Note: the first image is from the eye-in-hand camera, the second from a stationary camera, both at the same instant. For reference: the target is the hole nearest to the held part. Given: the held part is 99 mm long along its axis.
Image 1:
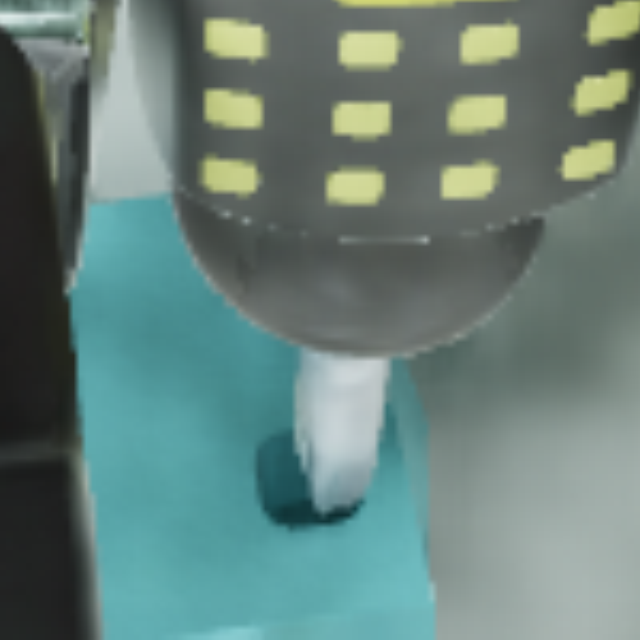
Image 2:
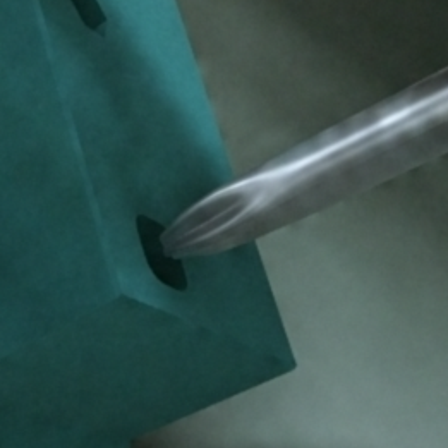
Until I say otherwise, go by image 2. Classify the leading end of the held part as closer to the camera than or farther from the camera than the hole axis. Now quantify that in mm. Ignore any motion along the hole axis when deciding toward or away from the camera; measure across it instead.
Closer, 3.0 mm
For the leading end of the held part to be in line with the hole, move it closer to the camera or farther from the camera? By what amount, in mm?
Farther, 3.0 mm
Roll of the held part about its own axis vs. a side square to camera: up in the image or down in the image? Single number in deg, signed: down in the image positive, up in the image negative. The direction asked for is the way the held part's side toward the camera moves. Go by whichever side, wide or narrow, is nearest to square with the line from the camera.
-21
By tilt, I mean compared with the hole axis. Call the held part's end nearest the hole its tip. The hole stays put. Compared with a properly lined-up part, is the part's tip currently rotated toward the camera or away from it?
The tip is rotated 3° away from the camera.
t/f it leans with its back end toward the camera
true
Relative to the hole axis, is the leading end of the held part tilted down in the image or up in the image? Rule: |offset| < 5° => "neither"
neither
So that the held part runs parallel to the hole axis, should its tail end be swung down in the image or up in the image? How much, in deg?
Up, 2°
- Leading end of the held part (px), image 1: (331,497)
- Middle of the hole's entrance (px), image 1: (308,477)
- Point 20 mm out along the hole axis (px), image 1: (304,332)
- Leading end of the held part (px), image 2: (167,247)
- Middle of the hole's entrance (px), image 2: (161,252)
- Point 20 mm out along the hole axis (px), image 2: (360,145)
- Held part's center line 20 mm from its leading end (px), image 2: (375,144)
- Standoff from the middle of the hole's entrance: 1.9 mm
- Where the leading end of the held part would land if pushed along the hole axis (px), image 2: (150,257)
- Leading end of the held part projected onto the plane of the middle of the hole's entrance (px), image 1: (331,509)
